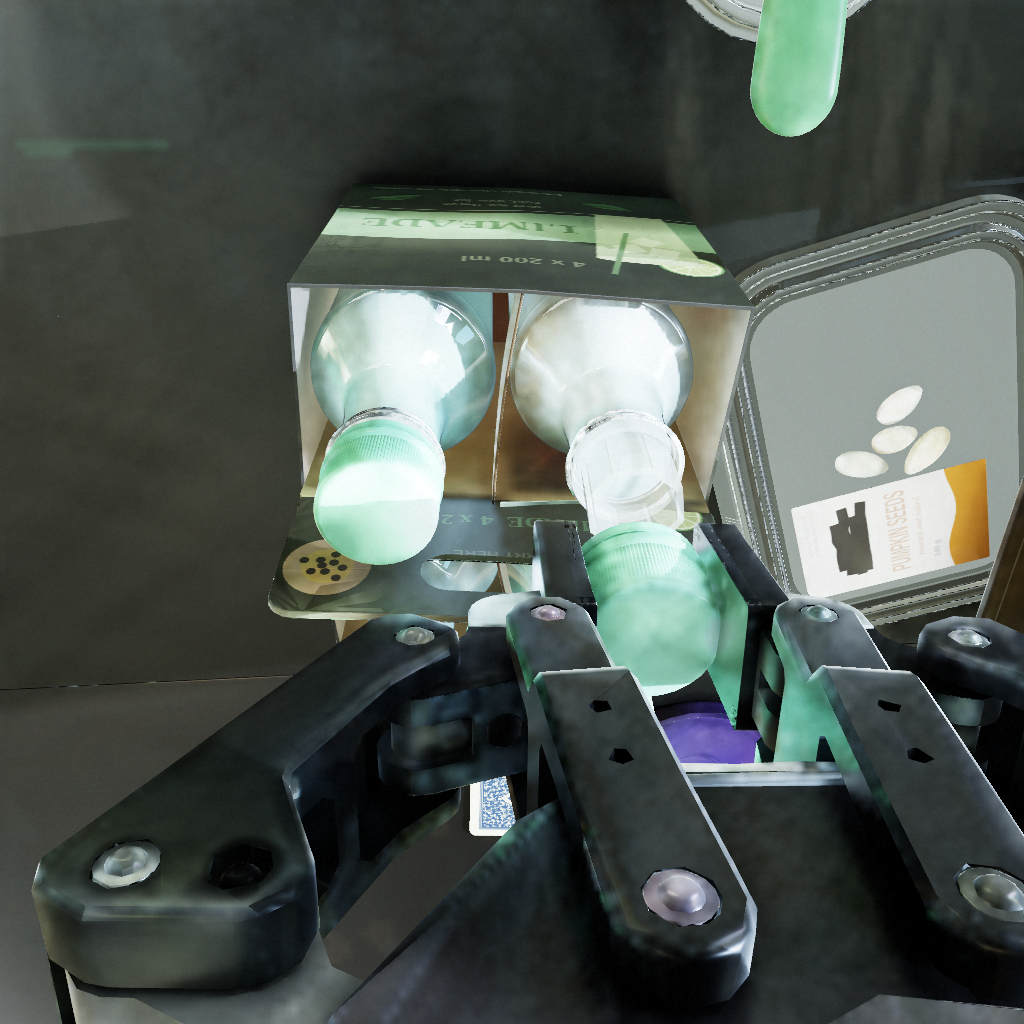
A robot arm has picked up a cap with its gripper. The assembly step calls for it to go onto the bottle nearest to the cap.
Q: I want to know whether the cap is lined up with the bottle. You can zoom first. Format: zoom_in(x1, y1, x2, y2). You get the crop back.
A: zoom_in(480, 420, 740, 680)
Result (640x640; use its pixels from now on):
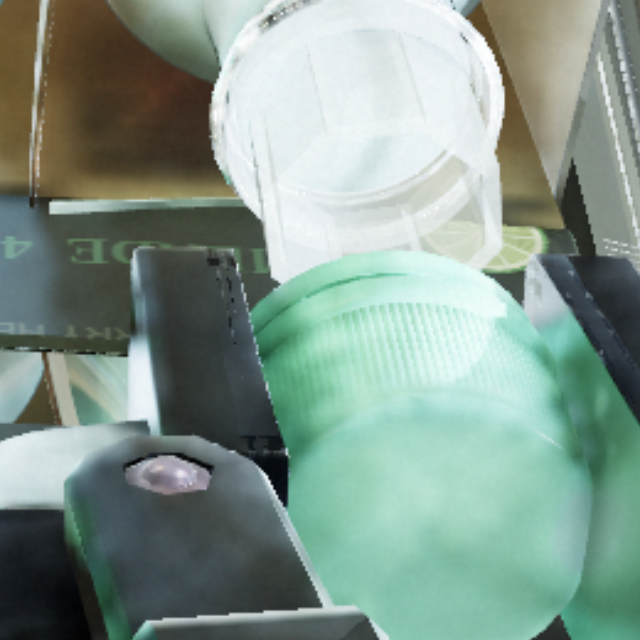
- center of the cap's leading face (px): (378, 390)
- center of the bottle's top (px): (383, 222)
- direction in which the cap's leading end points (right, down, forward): [-0.03, -0.50, 0.86]
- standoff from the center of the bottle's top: 21.6 mm
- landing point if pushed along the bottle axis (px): (343, 235)
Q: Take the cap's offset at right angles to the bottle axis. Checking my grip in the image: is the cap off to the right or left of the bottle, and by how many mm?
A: Left, 3.5 mm
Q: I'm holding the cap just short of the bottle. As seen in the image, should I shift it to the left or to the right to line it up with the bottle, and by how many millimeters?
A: To the right, 3.5 mm
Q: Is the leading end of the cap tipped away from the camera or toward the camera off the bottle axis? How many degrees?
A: away, 1.7 degrees
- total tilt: 2.0 degrees
